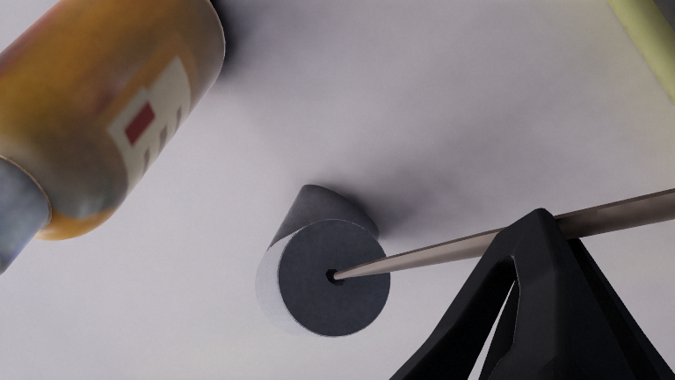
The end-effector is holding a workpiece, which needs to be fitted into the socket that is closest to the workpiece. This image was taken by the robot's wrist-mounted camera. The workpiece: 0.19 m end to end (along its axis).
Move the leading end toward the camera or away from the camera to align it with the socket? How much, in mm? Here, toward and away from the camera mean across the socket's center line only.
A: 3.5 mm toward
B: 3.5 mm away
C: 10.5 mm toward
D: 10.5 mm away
B

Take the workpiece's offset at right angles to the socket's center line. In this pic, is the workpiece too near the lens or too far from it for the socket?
Too near

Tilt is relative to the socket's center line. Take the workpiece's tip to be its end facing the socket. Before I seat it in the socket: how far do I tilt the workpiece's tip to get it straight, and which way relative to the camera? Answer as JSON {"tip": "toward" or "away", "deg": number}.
{"tip": "away", "deg": 9.0}

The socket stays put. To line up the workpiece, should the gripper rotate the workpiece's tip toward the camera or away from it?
Rotate the tip 9.0° away from the camera.

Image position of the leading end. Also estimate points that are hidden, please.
(336, 275)

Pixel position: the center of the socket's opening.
(335, 277)

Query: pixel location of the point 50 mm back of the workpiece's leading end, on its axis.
(406, 260)

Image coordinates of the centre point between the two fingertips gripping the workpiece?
(537, 234)

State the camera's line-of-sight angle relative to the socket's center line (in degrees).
16.0°

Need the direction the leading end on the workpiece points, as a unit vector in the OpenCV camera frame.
[-0.41, 0.18, 0.89]

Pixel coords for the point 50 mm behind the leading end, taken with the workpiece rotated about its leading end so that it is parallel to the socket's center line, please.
(382, 264)

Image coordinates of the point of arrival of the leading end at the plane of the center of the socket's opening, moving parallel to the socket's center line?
(326, 278)
